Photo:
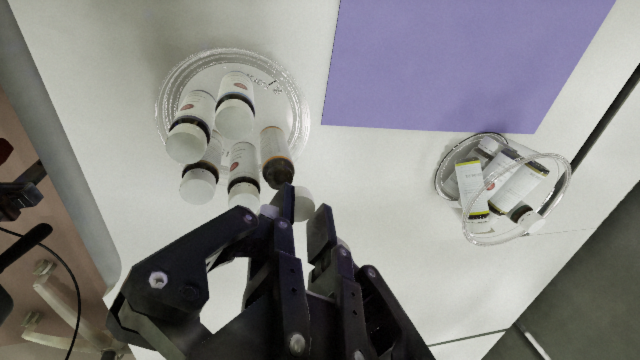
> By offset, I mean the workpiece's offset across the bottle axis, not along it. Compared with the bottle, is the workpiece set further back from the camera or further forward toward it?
Further back
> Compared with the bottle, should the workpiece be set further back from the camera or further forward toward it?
Further forward
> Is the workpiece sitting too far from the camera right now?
Yes
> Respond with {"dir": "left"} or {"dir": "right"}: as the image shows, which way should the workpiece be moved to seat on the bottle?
{"dir": "left"}
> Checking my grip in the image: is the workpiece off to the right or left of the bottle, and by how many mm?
Right, 9 mm
